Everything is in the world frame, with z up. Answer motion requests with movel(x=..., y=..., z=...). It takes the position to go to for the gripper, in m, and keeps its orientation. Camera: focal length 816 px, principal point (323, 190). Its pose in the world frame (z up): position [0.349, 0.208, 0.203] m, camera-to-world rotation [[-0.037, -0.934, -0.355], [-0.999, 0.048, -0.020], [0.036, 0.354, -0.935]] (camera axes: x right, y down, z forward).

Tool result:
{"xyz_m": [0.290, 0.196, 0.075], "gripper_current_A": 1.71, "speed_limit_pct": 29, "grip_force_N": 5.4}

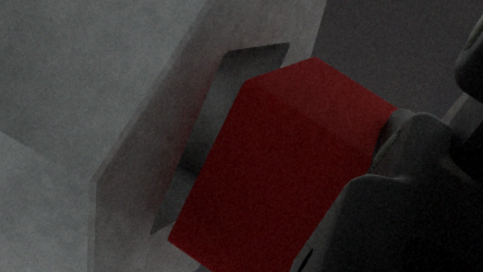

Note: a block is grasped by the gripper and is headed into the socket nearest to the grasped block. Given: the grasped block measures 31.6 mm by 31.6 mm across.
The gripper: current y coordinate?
0.196 m
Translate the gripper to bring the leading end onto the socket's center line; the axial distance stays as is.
movel(x=0.288, y=0.195, z=0.071)
